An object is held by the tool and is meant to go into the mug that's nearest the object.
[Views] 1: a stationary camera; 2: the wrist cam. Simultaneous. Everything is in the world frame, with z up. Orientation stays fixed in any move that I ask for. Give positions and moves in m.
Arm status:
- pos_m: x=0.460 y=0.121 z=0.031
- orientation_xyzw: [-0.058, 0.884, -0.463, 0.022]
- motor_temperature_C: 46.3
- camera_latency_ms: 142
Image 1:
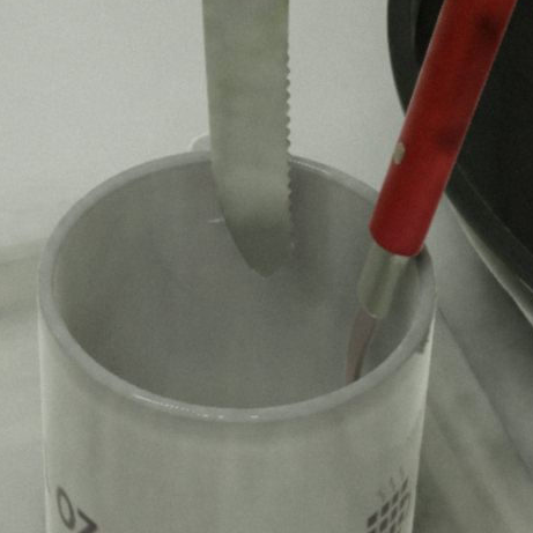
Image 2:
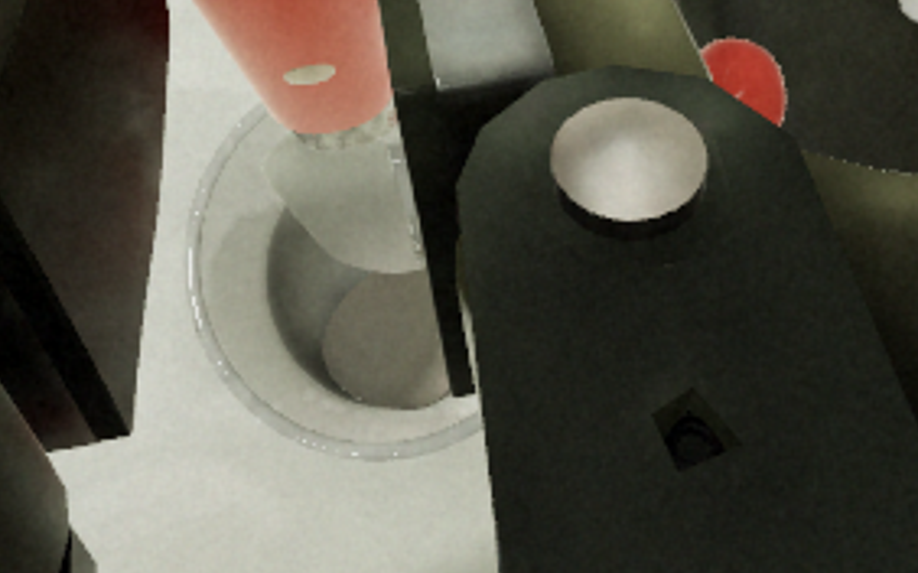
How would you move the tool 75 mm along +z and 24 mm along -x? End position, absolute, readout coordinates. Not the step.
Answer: x=0.436 y=0.121 z=0.106
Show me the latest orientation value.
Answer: [-0.058, 0.884, -0.463, 0.022]
